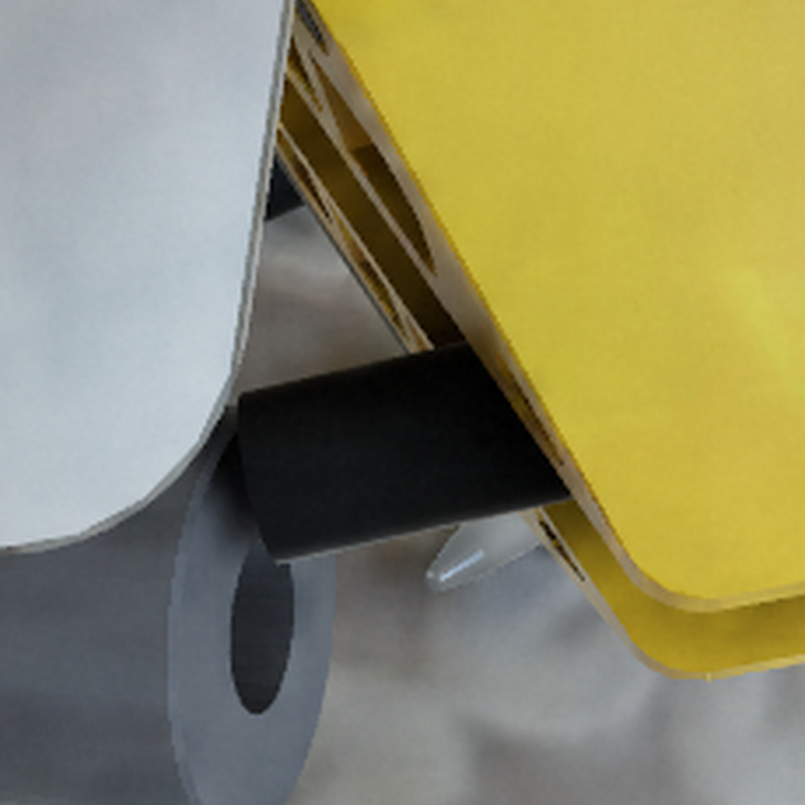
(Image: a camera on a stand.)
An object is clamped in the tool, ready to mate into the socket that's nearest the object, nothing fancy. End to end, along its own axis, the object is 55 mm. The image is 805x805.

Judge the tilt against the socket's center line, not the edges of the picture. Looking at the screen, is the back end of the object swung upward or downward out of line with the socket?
upward
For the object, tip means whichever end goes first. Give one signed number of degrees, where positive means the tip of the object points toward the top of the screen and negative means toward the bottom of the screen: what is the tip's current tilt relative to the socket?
-15
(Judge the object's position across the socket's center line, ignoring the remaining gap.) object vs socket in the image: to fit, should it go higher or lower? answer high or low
low
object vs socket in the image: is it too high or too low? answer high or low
high
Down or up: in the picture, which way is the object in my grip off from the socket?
up
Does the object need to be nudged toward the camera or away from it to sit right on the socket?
Away from it
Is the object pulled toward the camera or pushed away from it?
pulled
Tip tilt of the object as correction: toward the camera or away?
As correction, the tip should be tilted 11° away from the camera.
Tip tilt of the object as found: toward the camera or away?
As found, the tip is tilted 11° toward the camera.
